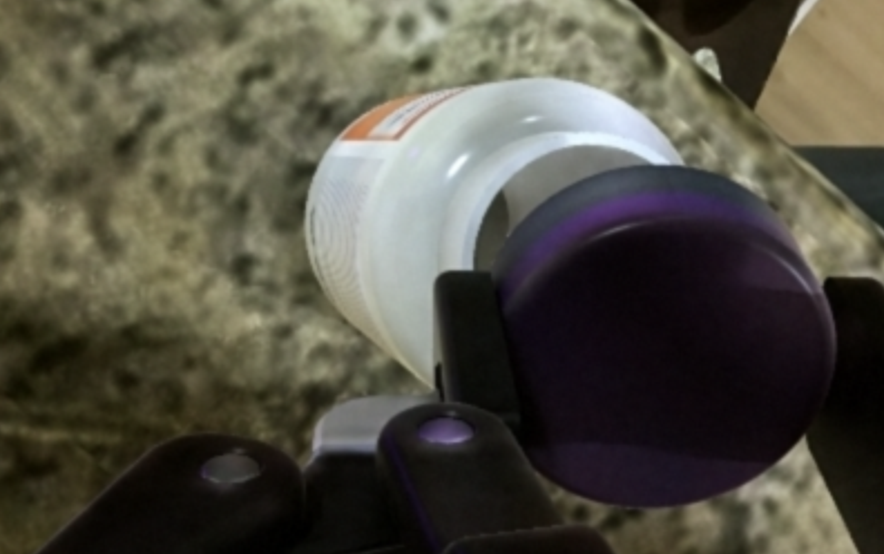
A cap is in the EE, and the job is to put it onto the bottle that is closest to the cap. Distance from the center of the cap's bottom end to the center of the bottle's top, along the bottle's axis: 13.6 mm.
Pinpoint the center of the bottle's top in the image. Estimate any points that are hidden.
[590, 264]
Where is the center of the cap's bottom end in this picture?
[642, 311]
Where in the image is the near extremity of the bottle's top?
[465, 227]
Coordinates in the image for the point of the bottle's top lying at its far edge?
[709, 300]
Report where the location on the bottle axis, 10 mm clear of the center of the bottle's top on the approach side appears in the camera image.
[615, 271]
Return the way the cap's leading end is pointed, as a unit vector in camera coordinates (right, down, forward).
[-0.02, -0.44, 0.90]
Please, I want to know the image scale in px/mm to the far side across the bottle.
7.4
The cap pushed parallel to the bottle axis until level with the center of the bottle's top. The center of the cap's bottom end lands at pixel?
[606, 299]
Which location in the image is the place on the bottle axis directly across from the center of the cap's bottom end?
[625, 273]
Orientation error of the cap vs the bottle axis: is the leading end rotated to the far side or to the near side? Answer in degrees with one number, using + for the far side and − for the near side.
2
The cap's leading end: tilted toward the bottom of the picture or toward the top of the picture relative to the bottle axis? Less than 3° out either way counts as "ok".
Up
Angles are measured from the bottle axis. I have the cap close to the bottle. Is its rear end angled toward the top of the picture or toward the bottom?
Bottom
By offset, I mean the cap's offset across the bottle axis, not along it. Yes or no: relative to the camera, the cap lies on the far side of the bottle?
Yes
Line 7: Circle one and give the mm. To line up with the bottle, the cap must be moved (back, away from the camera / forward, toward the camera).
Forward, toward the camera, 3 mm
